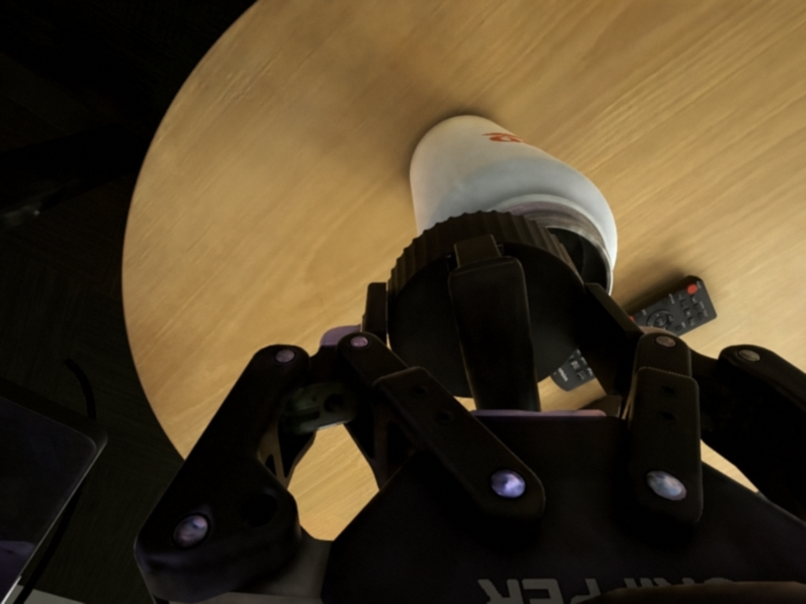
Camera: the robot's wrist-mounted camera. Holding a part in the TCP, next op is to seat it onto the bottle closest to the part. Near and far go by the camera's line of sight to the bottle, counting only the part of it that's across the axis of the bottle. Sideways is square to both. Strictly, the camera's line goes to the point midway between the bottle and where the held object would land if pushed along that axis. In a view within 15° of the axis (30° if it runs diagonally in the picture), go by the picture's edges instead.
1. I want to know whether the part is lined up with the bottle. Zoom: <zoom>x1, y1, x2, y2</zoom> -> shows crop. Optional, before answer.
<zoom>230, 70, 640, 480</zoom>
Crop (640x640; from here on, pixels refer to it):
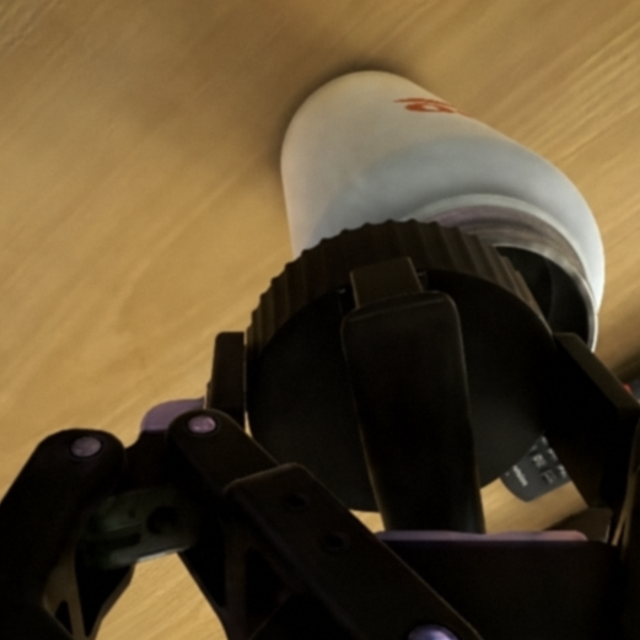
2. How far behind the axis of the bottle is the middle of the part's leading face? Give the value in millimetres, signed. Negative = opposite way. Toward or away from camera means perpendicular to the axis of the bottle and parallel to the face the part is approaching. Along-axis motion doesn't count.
-17.0
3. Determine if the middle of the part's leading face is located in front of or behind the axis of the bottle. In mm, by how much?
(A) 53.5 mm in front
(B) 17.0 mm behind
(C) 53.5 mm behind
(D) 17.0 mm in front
D
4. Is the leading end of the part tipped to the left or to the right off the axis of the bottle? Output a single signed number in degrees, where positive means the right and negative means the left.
5
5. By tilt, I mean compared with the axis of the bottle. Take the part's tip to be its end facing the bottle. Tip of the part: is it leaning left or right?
Right.
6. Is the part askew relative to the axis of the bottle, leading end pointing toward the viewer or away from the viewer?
toward
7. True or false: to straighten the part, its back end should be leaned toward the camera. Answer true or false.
true
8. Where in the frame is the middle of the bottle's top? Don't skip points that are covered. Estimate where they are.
[484, 346]
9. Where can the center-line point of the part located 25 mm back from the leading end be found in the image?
[405, 419]
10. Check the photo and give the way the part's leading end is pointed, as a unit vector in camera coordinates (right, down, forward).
[-0.02, -0.59, 0.80]
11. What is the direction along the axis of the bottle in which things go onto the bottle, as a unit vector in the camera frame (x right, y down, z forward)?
[-0.02, -0.46, 0.89]
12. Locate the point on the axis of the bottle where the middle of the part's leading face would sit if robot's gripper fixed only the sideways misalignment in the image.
[496, 365]
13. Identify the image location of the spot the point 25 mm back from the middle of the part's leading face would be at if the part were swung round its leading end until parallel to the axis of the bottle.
[407, 403]
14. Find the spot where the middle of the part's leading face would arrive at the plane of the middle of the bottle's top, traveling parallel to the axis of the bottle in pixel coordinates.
[381, 332]
